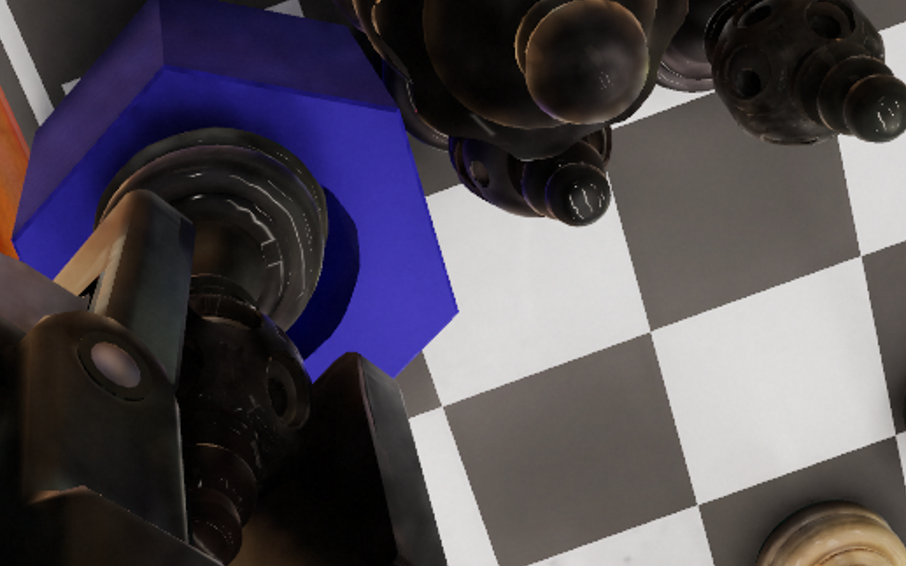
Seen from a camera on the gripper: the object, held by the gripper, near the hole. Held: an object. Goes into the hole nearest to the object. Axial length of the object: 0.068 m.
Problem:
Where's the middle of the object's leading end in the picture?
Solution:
(214, 238)

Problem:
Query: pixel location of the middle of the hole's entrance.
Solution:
(241, 279)

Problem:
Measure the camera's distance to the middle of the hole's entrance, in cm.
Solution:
18.5 cm

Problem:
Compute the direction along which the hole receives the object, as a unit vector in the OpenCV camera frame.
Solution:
[-0.10, -0.39, 0.91]

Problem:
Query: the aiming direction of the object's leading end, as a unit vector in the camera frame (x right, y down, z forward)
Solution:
[-0.03, -0.41, 0.91]

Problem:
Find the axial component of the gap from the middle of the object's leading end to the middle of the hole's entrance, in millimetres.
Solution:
4.6 mm

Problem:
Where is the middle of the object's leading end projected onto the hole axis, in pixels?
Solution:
(244, 292)

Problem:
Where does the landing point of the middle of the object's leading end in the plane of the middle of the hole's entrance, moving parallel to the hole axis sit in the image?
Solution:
(212, 225)

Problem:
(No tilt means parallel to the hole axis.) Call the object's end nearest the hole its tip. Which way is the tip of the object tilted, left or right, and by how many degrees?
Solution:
Right, 4 degrees

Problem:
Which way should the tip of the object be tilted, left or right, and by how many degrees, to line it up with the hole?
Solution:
Left, 4 degrees

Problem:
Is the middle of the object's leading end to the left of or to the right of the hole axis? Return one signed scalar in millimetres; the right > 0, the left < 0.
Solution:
-2.7

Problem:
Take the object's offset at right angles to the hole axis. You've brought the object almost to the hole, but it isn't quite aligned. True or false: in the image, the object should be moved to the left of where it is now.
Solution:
False

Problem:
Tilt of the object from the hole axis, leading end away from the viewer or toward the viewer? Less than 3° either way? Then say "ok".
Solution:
ok

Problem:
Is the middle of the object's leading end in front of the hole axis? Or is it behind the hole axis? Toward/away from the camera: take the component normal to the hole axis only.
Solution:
in front

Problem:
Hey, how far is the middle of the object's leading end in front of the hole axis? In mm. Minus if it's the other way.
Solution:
8.2

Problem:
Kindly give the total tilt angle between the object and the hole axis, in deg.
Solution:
4°
